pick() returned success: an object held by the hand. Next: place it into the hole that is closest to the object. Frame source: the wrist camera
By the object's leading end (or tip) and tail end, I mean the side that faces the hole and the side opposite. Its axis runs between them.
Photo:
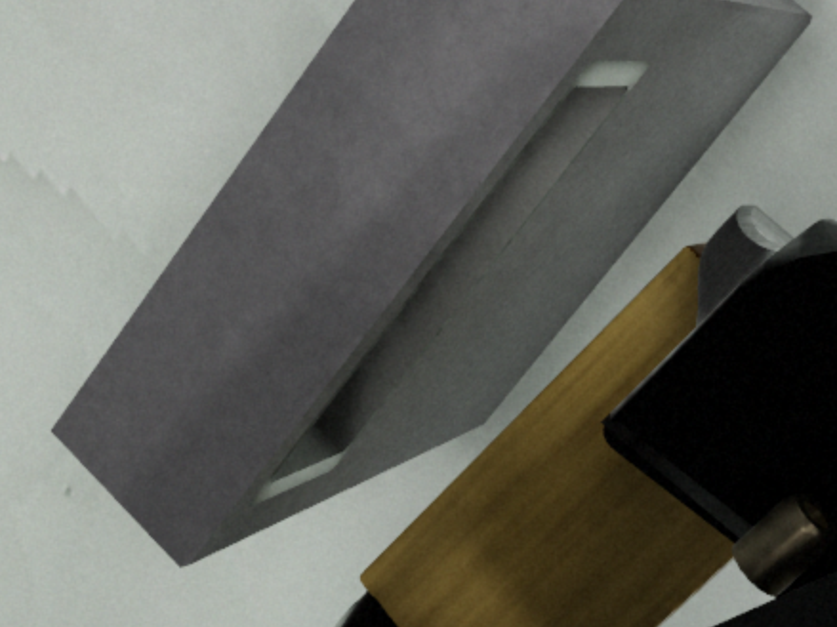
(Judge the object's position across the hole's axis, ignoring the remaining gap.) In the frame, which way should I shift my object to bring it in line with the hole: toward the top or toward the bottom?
top
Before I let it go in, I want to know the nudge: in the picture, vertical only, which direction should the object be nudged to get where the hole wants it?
Up
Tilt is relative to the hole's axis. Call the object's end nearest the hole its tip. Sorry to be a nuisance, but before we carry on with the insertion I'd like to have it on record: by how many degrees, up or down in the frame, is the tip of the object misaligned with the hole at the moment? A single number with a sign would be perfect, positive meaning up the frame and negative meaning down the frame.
+5.4°
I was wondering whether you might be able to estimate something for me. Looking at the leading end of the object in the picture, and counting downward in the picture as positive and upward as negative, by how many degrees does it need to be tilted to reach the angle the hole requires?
+5.4°
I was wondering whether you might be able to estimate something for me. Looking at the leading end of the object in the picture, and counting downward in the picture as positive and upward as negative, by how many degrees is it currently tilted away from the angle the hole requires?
-5.4°
